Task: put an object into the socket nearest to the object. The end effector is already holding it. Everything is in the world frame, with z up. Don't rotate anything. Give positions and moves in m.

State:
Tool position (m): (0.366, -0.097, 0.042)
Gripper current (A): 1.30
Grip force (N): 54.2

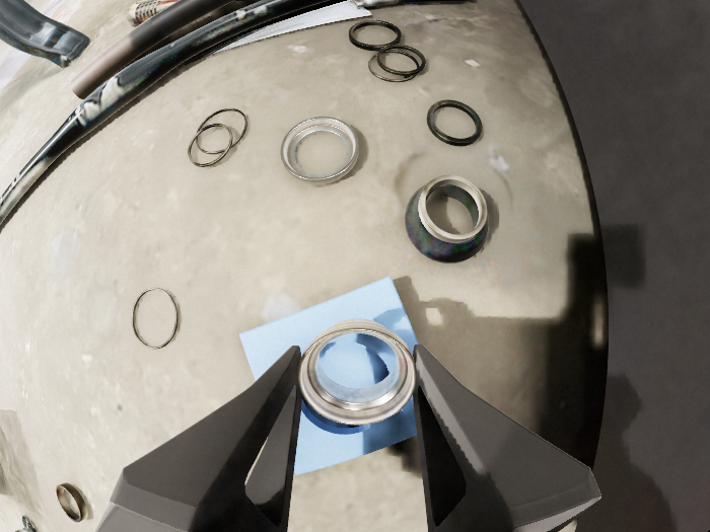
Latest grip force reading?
54.2 N
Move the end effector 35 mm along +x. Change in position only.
(0.035, 0.000, 0.000)
